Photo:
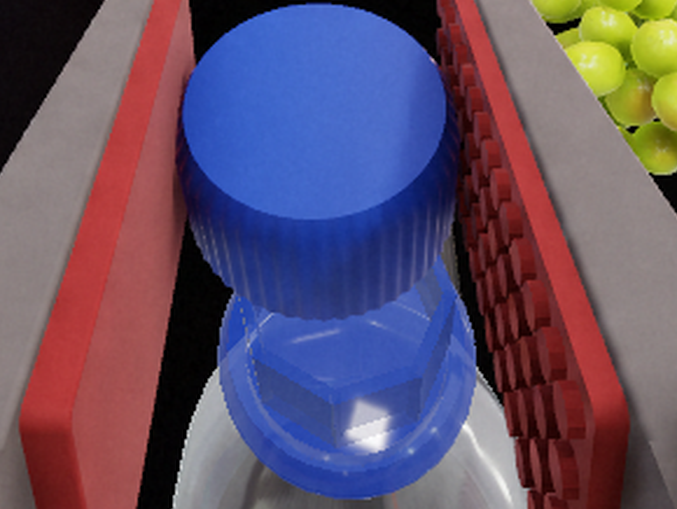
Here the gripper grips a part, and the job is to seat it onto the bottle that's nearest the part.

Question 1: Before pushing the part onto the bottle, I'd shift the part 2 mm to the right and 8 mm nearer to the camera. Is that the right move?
Yes. It's already straight, so go ahead.

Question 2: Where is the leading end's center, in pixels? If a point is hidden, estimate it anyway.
(320, 187)

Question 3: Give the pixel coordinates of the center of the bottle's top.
(343, 283)

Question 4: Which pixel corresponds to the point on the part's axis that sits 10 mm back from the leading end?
(315, 134)

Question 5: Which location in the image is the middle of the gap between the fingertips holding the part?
(314, 62)

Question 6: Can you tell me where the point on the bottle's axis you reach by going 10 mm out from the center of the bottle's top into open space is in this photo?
(341, 238)

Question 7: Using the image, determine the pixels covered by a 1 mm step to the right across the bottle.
8.9

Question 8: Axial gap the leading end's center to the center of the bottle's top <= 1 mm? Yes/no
No

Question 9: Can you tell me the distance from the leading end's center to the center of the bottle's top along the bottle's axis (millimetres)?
7 mm

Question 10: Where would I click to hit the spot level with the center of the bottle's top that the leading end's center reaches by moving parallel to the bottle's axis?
(322, 220)
